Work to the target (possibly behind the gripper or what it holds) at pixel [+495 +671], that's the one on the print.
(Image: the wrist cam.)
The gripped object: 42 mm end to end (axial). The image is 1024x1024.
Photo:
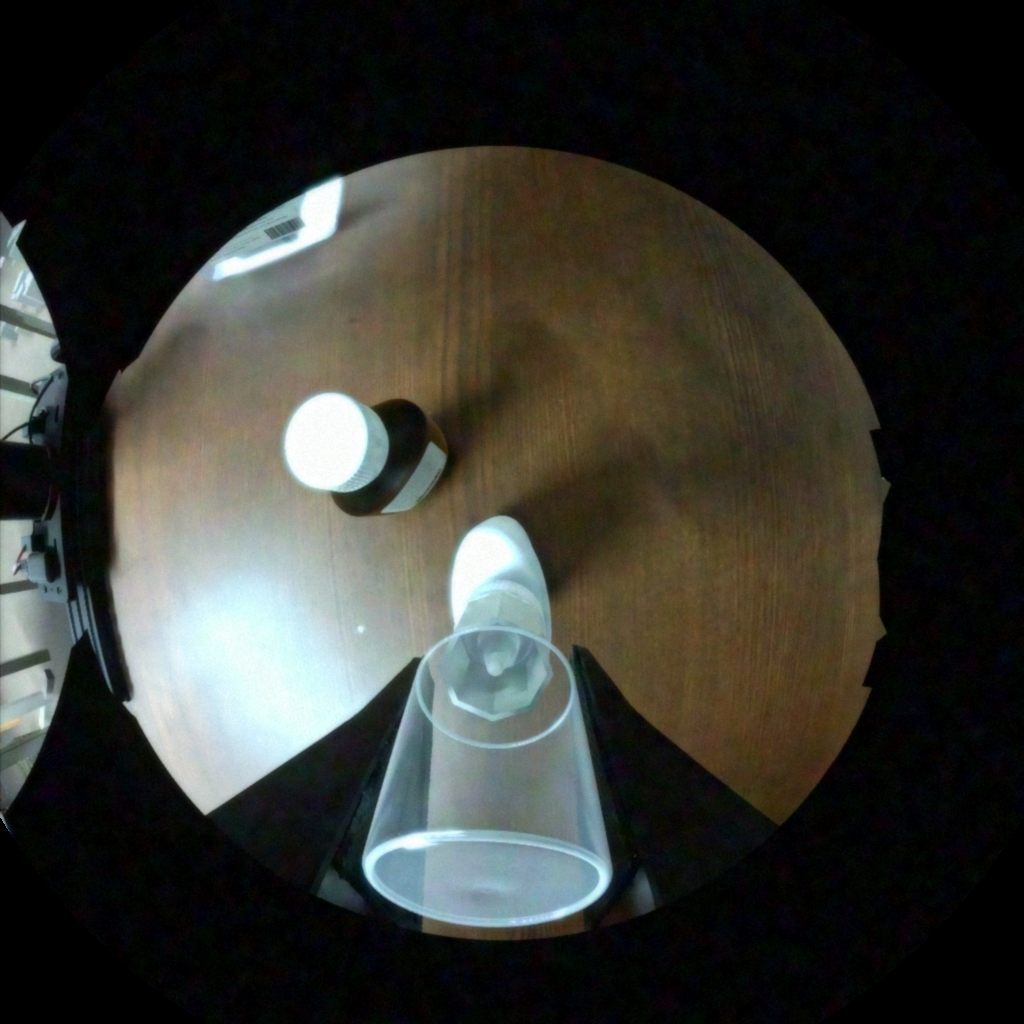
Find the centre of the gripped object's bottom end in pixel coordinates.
(495, 692)

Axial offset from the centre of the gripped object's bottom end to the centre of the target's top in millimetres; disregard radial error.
11.6 mm

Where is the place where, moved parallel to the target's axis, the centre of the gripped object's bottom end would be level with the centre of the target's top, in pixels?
(497, 669)

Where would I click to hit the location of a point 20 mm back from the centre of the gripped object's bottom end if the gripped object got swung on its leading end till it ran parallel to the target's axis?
(489, 748)

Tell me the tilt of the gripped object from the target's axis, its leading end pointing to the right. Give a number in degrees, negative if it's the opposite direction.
-2

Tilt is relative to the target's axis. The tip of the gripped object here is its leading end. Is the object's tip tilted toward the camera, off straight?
Yes.

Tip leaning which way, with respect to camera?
Toward the camera.

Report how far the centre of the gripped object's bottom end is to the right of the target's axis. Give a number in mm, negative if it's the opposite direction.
0.6
